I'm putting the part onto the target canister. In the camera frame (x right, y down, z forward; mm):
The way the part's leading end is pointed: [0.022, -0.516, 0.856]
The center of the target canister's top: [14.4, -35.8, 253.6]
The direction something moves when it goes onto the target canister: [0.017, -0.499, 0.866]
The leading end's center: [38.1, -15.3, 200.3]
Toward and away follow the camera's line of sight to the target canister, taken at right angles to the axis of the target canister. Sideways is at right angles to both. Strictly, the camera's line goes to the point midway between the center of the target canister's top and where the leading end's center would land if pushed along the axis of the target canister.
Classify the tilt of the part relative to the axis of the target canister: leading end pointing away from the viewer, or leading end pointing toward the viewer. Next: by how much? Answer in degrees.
1° toward

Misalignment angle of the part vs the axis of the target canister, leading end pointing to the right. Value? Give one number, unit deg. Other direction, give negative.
1

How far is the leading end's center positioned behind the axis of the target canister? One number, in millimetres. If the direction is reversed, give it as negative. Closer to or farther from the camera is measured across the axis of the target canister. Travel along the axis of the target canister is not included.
-2.6

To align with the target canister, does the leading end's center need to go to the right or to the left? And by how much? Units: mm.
26.1 mm left
